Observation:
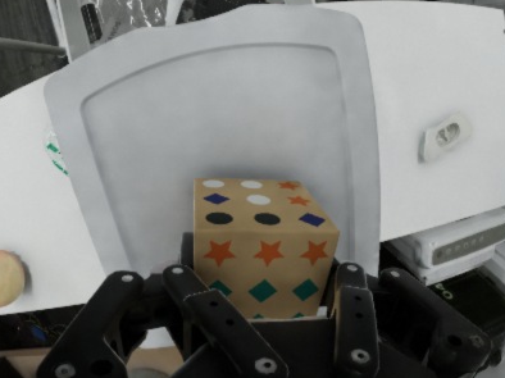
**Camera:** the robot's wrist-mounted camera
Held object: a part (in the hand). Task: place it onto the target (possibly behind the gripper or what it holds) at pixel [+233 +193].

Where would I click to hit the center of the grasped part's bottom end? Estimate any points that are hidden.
(244, 226)

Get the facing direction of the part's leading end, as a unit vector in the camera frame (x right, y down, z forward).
[0.00, -0.48, 0.88]

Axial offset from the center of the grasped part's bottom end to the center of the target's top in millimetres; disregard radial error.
3.8 mm

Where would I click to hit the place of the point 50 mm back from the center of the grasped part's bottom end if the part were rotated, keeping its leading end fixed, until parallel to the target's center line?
(255, 273)

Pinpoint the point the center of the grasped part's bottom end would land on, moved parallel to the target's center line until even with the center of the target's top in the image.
(243, 223)

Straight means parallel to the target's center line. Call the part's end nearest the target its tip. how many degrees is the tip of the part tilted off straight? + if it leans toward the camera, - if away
+5°

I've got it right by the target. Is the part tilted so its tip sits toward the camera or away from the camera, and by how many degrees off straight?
Tip toward the camera, 5°

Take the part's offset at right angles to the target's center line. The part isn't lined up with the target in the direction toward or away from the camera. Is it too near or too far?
Too far

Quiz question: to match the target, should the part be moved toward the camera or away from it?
Toward it

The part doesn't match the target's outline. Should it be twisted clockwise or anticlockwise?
anticlockwise

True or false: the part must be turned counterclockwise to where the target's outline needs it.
True

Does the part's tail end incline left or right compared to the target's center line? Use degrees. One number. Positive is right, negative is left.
1

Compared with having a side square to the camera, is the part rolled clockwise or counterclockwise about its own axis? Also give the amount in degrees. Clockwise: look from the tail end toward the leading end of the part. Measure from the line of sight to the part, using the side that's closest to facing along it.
clockwise, 20 deg
